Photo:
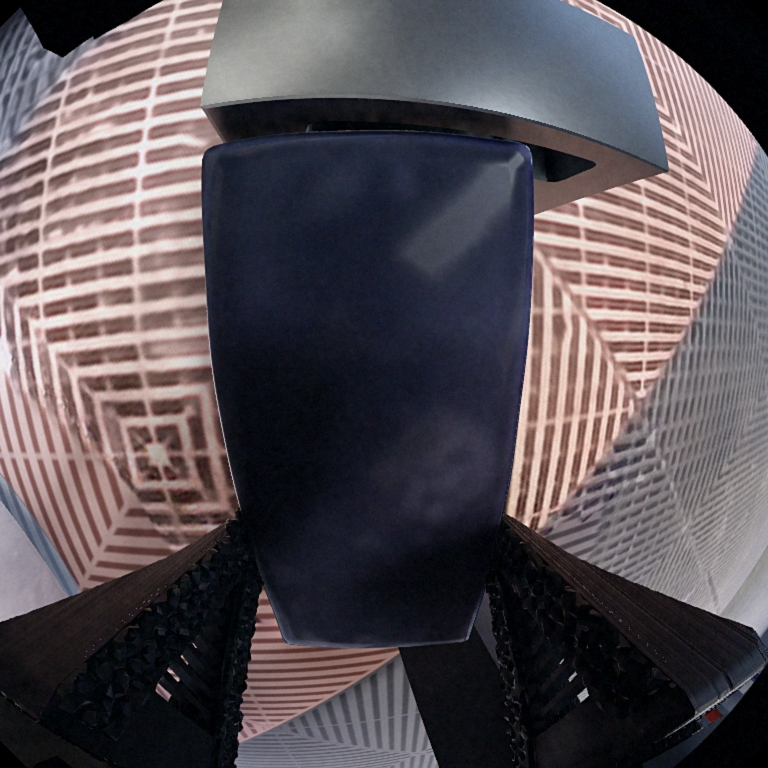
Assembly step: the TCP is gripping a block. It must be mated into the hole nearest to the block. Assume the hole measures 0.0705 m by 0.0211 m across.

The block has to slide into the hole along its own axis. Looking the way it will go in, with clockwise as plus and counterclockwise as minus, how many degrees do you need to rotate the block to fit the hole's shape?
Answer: +8°
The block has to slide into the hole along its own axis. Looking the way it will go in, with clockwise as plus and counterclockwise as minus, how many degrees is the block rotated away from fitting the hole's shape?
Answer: -8°
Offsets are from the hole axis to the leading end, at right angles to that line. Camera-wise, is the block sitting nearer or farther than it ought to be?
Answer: nearer
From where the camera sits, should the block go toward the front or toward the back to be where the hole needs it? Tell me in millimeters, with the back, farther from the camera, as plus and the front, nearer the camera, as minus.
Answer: +14.2 mm
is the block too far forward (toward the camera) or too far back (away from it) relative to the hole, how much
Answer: too far forward, 14.2 mm
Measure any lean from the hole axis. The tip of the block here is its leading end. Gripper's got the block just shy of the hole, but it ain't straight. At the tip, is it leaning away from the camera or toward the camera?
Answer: Toward
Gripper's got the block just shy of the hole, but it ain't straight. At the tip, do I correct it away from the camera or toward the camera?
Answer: Away
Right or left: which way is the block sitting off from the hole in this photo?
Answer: left
